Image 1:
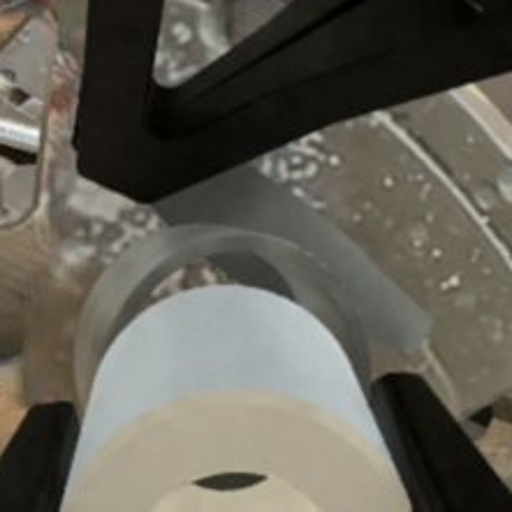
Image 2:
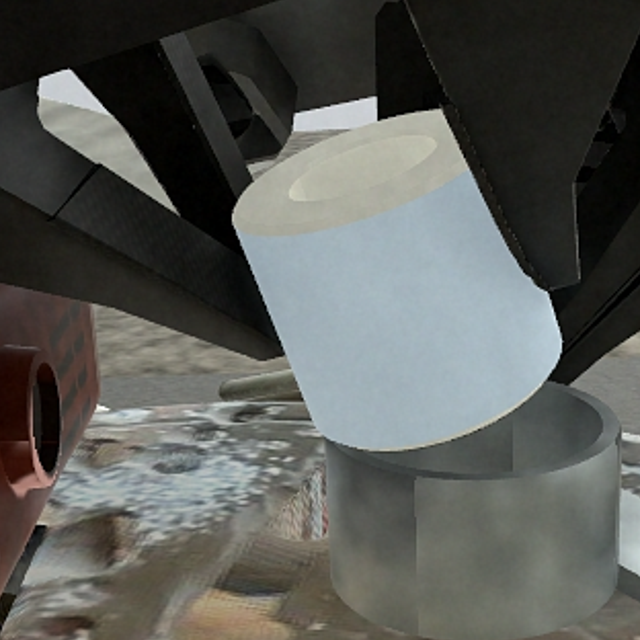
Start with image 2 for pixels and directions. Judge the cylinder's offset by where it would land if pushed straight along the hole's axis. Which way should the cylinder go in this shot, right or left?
It should go right.
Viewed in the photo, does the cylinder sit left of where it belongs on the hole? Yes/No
Yes
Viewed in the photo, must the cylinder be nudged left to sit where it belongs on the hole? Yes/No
No
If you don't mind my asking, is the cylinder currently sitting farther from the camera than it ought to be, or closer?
closer
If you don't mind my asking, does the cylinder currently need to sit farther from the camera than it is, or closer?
farther
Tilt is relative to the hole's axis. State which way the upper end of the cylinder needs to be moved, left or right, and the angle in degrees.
Right, 16 degrees
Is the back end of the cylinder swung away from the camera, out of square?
No
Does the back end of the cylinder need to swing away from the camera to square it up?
Yes
